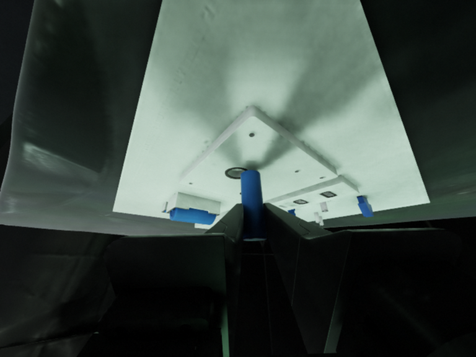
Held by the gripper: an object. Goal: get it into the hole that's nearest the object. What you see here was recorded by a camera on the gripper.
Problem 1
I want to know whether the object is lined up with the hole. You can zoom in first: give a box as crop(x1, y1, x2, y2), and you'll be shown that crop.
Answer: crop(190, 140, 340, 290)
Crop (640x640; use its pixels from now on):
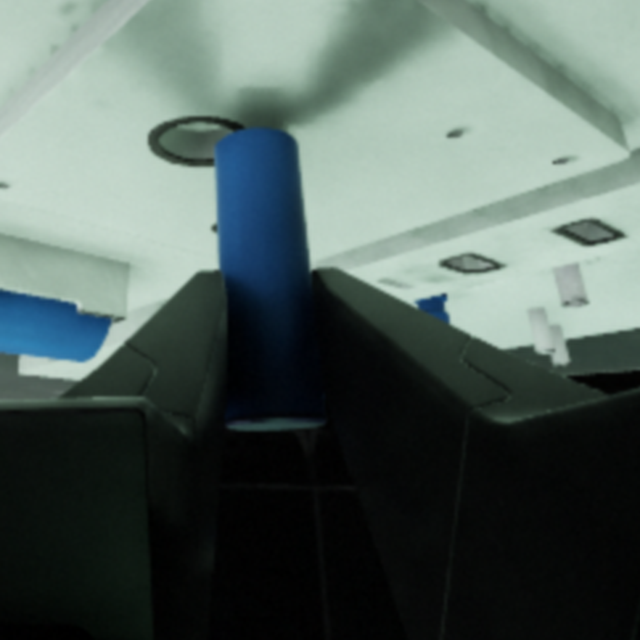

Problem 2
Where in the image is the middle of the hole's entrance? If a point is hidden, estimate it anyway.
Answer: [200, 143]

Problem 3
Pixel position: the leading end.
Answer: [255, 146]

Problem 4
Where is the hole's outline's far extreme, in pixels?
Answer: [201, 162]

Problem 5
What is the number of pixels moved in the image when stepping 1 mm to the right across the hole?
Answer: 4.8

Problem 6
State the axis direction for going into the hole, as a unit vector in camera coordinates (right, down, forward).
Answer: [0.00, -0.89, 0.45]

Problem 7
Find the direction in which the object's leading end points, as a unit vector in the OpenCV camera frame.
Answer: [-0.02, -0.89, 0.45]

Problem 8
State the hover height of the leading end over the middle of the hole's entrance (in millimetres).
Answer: 6.1 mm

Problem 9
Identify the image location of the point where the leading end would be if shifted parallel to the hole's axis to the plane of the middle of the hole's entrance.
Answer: [254, 119]

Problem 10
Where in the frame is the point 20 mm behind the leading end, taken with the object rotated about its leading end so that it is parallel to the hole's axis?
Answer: [259, 246]

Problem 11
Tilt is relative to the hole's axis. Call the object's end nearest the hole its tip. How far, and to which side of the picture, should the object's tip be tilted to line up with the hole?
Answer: 2° to the right

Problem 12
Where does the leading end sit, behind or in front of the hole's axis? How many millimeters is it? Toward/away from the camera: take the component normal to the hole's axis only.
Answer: in front, 9.6 mm

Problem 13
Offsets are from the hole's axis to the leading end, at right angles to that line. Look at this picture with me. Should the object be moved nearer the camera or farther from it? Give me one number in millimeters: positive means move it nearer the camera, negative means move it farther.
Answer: -9.6 mm
